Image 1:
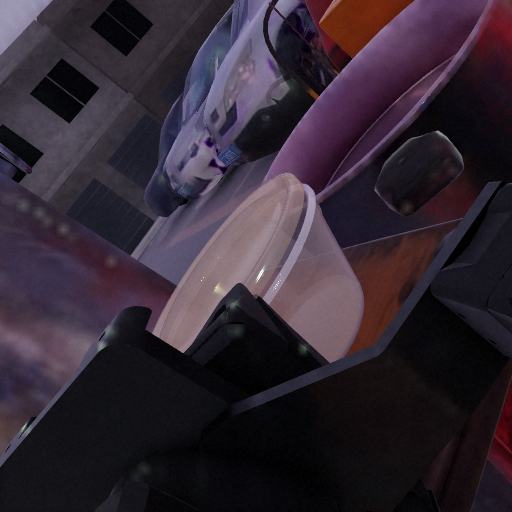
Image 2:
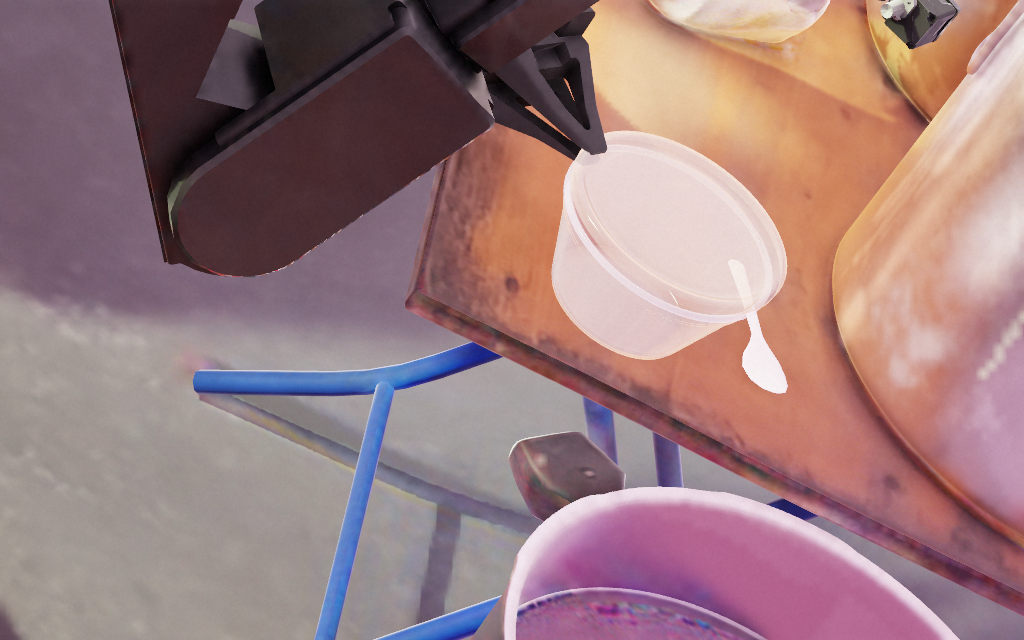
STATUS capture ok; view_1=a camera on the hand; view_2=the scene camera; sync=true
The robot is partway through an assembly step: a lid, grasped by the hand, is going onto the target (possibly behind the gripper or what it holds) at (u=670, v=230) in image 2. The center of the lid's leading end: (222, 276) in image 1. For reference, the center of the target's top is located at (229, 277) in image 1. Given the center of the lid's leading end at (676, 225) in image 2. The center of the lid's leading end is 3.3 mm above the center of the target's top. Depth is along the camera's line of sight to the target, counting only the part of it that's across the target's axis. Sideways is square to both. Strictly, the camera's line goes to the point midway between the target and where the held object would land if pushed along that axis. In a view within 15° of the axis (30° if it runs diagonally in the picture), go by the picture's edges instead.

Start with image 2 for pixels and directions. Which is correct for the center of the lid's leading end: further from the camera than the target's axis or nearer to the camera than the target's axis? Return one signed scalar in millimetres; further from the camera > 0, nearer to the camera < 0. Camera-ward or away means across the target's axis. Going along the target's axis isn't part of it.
2

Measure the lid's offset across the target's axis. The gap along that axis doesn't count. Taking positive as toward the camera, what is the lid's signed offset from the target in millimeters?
-2 mm

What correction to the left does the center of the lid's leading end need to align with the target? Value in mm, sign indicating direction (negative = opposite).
1
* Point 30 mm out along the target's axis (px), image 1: (188, 247)
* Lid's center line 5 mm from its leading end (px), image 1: (215, 272)
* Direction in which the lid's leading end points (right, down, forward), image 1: [0.77, 0.57, 0.28]
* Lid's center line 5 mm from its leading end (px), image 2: (680, 219)
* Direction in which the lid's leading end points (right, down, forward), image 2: [-0.46, 0.67, 0.58]
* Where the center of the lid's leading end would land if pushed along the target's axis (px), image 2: (673, 229)
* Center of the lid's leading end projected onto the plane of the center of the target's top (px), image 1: (226, 279)

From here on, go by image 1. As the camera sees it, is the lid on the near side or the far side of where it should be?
the far side
